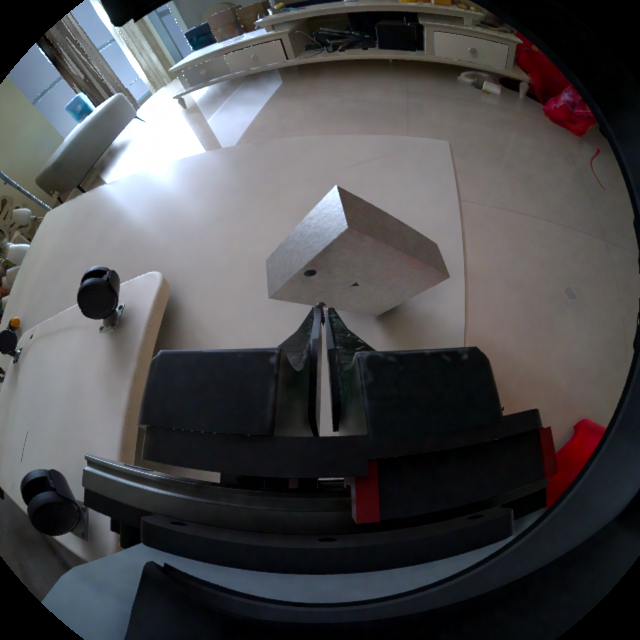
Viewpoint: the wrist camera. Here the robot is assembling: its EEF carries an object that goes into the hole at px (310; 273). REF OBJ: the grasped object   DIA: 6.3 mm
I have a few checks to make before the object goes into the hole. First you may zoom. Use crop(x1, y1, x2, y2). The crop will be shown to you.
crop(270, 250, 370, 350)
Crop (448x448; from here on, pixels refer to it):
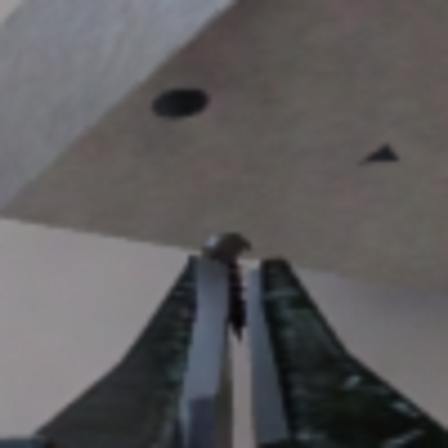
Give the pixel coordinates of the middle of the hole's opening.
x=180, y=103
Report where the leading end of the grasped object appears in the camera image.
x=223, y=237
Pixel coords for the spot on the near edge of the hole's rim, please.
x=177, y=88
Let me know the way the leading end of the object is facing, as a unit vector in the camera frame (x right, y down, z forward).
[-0.16, -0.98, 0.14]
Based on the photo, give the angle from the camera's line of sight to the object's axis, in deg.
78°
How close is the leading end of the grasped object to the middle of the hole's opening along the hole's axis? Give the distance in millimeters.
13 mm
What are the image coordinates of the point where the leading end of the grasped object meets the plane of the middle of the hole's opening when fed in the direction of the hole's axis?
x=208, y=146
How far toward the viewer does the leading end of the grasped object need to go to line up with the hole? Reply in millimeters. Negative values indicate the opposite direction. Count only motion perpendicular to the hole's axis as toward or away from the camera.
+12
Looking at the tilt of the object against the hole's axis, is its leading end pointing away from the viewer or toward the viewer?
toward
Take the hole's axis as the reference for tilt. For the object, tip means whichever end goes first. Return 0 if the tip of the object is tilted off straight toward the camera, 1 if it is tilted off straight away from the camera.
0
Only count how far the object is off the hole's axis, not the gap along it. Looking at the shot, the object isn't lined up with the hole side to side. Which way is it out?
Right
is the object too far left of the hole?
no
